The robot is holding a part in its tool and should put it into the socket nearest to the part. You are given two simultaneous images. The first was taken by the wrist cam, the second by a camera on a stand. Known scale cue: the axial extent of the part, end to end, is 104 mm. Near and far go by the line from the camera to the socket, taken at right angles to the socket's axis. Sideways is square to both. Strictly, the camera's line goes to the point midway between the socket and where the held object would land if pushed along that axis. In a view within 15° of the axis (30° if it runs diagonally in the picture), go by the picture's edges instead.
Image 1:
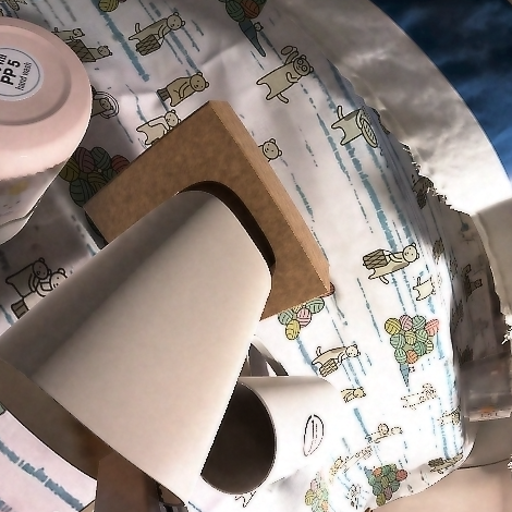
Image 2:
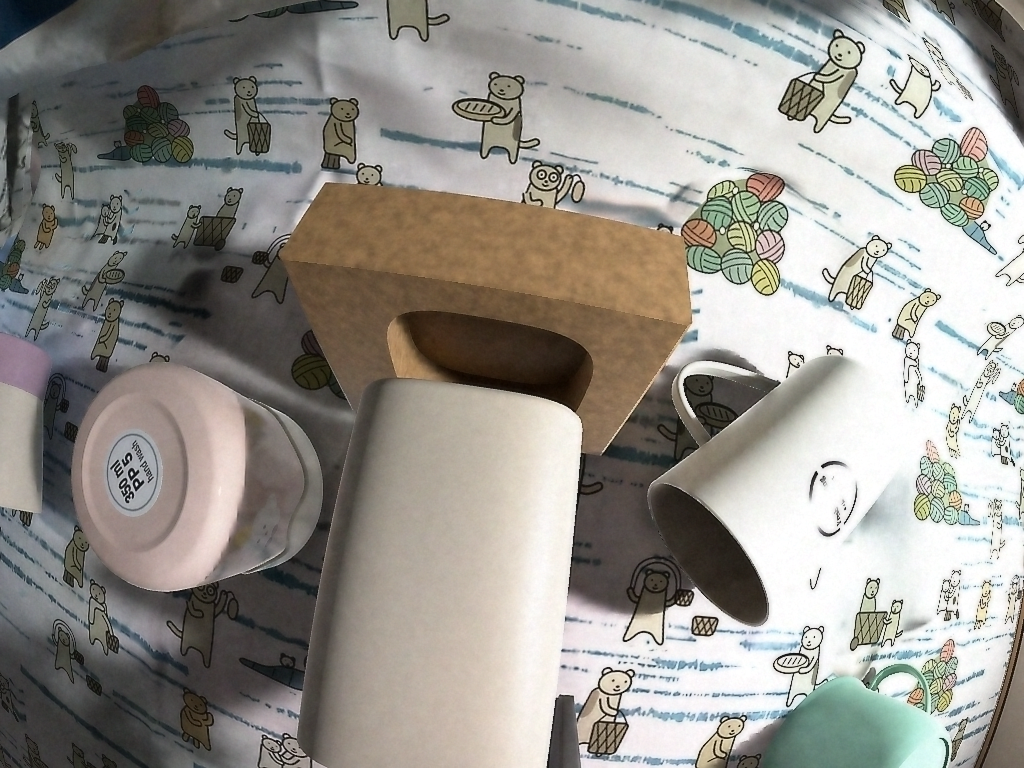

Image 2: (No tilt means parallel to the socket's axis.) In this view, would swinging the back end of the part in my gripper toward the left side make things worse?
No
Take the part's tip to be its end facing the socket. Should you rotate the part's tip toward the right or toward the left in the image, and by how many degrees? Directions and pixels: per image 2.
Toward the right, 3°
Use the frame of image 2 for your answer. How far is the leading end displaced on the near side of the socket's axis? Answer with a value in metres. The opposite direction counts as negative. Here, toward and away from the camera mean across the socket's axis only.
0.0035
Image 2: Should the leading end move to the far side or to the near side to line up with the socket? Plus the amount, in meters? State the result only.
0.0035 m to the far side
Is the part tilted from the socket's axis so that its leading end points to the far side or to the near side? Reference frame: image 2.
Near side
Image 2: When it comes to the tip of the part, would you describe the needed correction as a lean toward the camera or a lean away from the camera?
Away
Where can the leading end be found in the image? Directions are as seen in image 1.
[197, 260]
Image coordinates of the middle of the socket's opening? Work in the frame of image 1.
[204, 250]
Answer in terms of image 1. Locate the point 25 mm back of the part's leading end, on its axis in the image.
[174, 290]
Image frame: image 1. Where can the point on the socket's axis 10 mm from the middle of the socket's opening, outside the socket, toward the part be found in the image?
[198, 258]
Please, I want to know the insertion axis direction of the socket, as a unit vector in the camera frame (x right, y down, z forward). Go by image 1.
[0.26, -0.44, 0.86]
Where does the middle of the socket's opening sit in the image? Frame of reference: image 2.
[487, 377]
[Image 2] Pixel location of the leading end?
[473, 419]
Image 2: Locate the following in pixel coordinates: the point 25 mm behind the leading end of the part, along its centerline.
[460, 496]
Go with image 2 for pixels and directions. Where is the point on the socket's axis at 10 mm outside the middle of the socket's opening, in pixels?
[481, 403]
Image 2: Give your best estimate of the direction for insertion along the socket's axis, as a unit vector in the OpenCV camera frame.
[0.16, -0.86, 0.48]
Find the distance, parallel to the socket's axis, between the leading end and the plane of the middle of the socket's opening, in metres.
0.0179 m
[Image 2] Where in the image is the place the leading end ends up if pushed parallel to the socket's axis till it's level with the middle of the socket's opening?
[483, 371]
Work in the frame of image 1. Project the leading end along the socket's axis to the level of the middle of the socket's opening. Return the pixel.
[208, 245]
